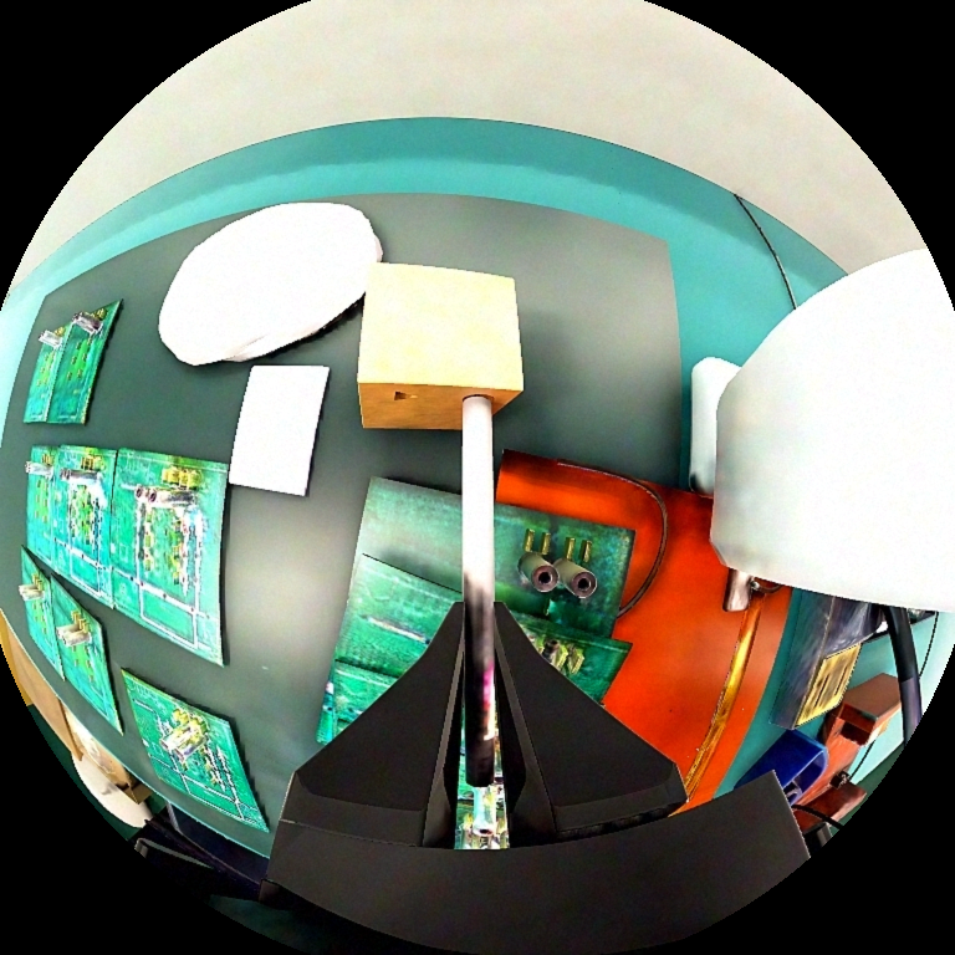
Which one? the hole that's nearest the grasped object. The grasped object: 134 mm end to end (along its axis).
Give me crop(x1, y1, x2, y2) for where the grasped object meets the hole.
crop(380, 360, 520, 500)
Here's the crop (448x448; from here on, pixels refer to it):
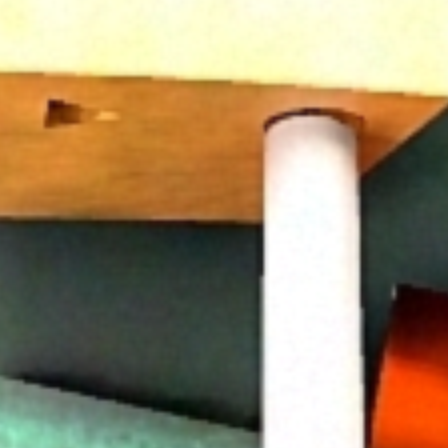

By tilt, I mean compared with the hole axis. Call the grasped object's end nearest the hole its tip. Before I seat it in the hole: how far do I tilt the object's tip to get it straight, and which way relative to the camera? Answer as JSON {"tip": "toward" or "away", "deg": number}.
{"tip": "toward", "deg": 9}

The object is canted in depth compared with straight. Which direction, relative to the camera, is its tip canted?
Away from the camera

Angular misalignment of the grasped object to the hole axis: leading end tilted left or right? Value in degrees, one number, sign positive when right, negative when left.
1

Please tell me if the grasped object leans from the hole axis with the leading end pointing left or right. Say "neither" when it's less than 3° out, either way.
neither
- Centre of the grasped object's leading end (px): (310, 132)
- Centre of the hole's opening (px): (314, 125)
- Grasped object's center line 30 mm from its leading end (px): (312, 401)
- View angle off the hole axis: 72°
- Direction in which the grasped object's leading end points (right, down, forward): [-0.01, -0.97, 0.25]

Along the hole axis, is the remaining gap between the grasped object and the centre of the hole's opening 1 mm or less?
Yes
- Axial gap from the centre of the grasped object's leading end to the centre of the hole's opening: 1.0 mm
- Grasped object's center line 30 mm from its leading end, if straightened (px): (320, 408)
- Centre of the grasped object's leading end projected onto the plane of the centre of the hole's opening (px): (310, 124)
